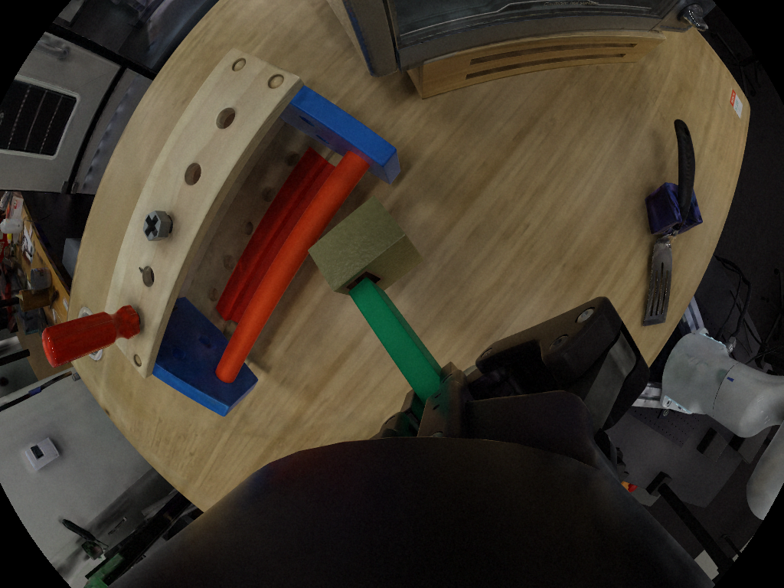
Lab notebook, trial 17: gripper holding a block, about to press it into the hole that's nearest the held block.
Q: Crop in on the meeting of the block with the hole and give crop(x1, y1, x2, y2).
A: crop(290, 230, 480, 420)
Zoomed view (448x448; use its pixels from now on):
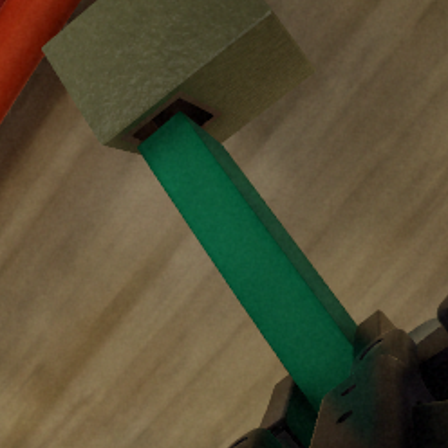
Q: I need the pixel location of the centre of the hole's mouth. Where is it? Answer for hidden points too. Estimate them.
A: (175, 125)
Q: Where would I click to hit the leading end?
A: (181, 145)
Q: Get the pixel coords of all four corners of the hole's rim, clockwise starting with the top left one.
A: (130, 136), (179, 97), (214, 115), (171, 149)
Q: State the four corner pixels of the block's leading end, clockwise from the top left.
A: (135, 146), (179, 109), (223, 144), (183, 177)
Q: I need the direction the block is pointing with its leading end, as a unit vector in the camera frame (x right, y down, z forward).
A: [-0.53, -0.71, 0.46]
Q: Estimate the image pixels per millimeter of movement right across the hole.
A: 3.8
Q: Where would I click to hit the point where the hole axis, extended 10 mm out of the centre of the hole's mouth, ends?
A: (195, 155)
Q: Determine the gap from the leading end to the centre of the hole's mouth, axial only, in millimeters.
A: 4.2 mm
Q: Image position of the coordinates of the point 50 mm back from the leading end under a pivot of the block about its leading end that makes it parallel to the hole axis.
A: (288, 299)
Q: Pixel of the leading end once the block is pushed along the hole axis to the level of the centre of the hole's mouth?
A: (173, 133)
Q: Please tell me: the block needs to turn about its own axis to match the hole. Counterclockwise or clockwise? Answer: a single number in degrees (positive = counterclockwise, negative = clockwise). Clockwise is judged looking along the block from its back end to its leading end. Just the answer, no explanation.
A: 2
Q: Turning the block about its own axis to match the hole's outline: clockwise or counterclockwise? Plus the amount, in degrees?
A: counterclockwise, 2°
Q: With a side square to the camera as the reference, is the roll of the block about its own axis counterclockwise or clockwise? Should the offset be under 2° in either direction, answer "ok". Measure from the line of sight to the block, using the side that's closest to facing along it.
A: counterclockwise
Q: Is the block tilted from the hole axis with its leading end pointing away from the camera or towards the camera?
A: away
